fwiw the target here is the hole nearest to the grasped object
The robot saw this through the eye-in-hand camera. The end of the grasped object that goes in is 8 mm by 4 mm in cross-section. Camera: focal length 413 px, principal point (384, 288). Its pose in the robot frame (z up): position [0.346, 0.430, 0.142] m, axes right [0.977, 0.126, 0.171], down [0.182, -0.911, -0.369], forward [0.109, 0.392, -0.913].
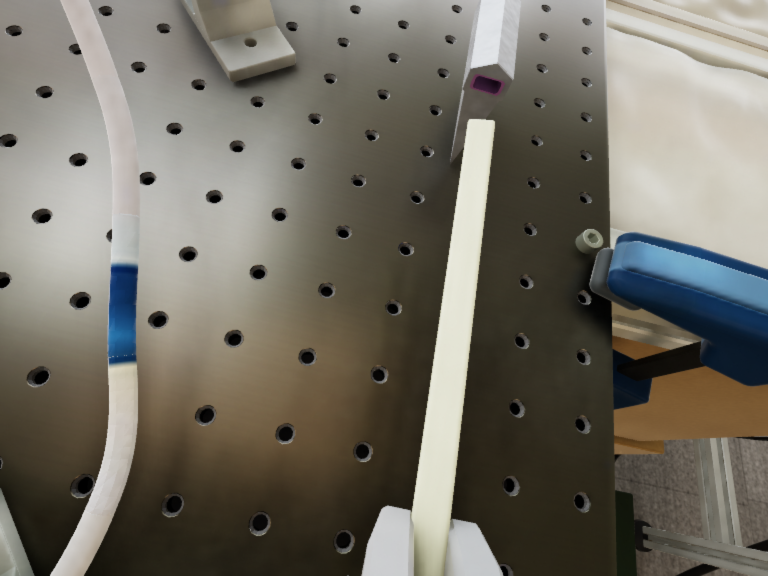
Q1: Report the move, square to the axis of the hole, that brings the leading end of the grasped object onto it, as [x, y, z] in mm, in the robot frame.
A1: [2.6, -0.2, -8.1]
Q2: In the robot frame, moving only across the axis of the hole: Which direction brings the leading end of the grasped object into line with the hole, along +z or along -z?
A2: -z
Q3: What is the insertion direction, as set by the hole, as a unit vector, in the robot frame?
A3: [0.07, 1.00, 0.00]
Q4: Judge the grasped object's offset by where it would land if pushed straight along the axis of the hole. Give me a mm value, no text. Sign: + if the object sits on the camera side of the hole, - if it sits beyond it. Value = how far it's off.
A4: 8.6
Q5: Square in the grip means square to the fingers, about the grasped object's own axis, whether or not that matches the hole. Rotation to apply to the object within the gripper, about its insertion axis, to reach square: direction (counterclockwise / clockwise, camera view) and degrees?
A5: clockwise, 8.1°
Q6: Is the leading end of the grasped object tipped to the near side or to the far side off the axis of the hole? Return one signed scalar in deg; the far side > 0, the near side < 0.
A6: -2.8
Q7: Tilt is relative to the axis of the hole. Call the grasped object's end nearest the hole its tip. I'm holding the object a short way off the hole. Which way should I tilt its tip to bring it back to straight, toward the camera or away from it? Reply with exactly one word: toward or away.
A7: away
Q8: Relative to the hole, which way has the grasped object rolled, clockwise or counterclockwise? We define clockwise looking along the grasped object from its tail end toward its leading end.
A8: counterclockwise
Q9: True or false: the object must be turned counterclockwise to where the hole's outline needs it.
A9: False
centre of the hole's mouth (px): (487, 85)
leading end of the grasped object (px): (481, 123)
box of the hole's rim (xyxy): [471, 75, 502, 94]
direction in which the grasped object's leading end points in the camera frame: [0.18, -0.92, 0.36]
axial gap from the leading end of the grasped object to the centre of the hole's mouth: 27.0 mm
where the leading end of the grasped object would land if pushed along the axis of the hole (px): (489, 62)
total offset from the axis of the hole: 8.6 mm
